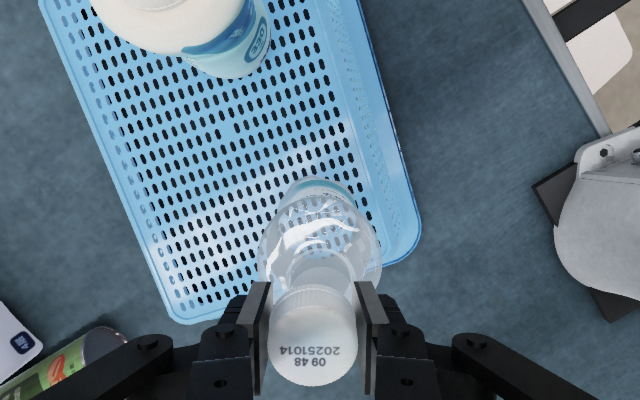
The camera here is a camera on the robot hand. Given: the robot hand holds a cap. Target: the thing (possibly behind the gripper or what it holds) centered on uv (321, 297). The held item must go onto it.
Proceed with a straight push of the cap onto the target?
Not yet. Tilt the cap's back end 4° nearer to the camera, pivoting on its leading end. Move the cap 3 mm to the right and 3 mm nearer to the camera. Then guide it straight on.
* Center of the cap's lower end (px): (312, 323)
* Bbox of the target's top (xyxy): [288, 266, 353, 328]
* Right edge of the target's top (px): (354, 297)
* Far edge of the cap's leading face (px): (313, 361)
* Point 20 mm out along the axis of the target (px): (322, 322)
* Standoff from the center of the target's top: 15 mm
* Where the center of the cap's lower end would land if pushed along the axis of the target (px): (312, 306)
